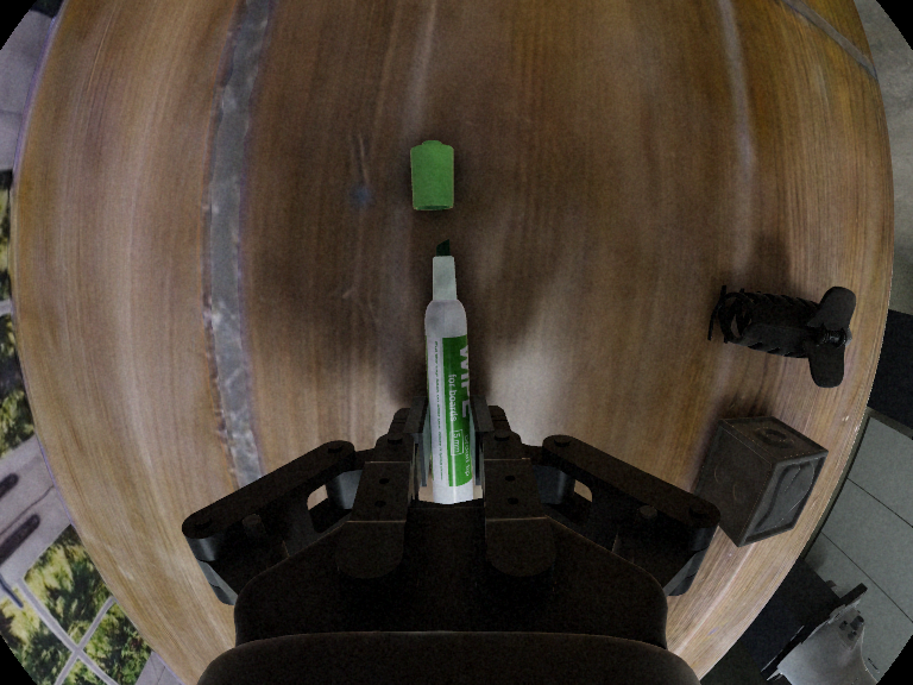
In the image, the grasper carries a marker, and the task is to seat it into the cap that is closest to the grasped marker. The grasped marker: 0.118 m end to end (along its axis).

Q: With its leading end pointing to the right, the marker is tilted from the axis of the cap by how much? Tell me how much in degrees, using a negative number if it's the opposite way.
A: 0
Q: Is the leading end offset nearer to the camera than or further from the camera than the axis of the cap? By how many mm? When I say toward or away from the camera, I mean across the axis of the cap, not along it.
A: Can't tell exactly from this view: somewhere between 18.0 mm nearer and 3.0 mm nearer. I'd look again from closer, or from another side.
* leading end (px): [445, 239]
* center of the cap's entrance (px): [433, 207]
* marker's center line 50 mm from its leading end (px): [449, 367]
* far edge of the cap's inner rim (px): [433, 209]
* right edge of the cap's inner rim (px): [450, 207]
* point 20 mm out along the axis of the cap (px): [434, 258]
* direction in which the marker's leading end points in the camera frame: [-0.03, -0.98, -0.20]
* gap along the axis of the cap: 13.0 mm
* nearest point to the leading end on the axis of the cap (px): [434, 240]
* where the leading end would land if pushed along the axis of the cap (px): [444, 205]
